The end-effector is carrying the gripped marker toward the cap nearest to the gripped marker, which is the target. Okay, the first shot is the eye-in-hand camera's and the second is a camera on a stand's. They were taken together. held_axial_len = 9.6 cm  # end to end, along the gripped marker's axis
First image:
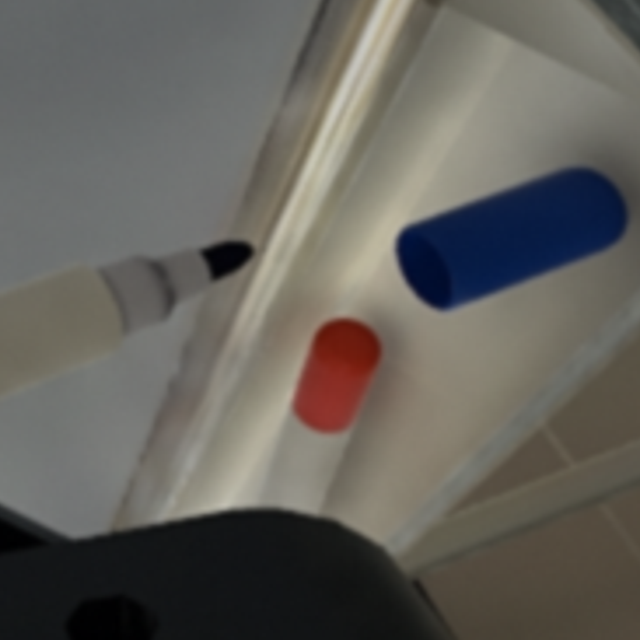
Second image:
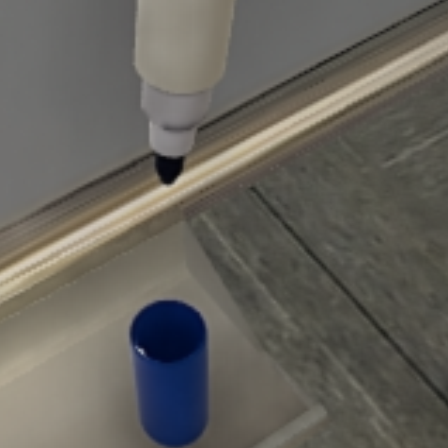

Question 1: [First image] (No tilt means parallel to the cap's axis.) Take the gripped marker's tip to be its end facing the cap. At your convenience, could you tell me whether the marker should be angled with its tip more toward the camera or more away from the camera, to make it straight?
Toward
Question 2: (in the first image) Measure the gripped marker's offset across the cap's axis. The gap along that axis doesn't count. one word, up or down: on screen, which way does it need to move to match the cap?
down
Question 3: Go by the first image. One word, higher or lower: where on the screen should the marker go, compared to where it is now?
lower
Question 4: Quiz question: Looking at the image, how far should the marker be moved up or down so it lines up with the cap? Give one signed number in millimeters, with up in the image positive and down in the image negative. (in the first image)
-10 mm
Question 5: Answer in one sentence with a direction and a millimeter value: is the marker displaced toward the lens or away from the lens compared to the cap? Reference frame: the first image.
It is displaced 3 mm toward the lens.
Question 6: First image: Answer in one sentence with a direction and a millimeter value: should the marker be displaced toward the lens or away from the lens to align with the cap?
It should be displaced 3 mm away from the lens.
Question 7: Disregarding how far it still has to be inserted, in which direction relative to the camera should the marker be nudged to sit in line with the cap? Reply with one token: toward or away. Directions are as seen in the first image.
away
